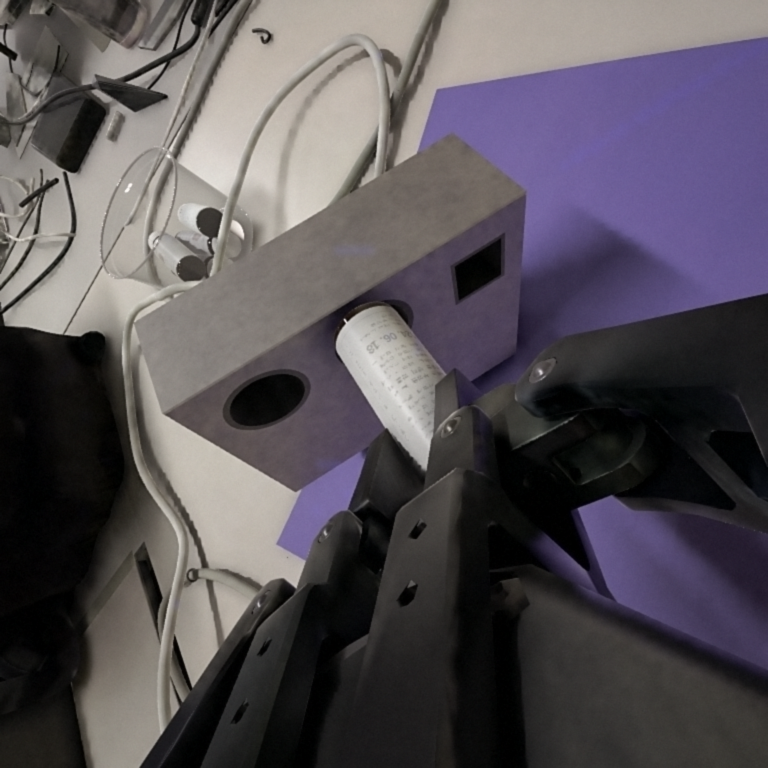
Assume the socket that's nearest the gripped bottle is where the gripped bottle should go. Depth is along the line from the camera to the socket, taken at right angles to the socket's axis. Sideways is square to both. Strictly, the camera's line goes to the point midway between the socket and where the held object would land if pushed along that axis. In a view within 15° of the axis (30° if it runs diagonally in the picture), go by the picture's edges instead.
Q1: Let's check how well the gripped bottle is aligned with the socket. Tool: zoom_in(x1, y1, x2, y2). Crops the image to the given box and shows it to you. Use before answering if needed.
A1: zoom_in(230, 210, 490, 470)
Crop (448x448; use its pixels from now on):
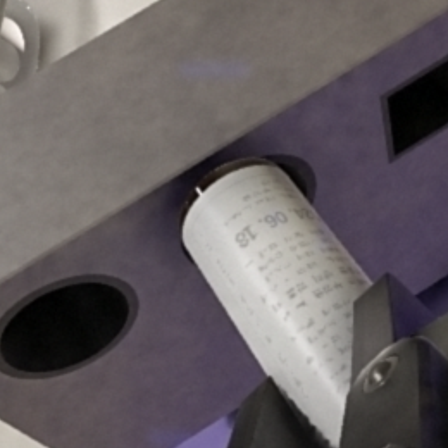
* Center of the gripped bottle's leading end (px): (229, 202)
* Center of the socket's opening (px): (250, 215)
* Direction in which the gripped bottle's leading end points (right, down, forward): [-0.48, -0.71, 0.51]
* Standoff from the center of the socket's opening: 5 mm
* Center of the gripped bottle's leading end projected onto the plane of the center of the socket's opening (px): (217, 184)
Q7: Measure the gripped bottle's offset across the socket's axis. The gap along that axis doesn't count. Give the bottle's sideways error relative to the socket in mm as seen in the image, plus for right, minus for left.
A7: -2 mm
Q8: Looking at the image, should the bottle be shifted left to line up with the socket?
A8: No
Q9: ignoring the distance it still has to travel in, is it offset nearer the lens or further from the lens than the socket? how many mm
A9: nearer the lens, 15 mm
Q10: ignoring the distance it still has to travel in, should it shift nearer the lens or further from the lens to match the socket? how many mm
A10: further from the lens, 15 mm
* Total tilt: 1.1°
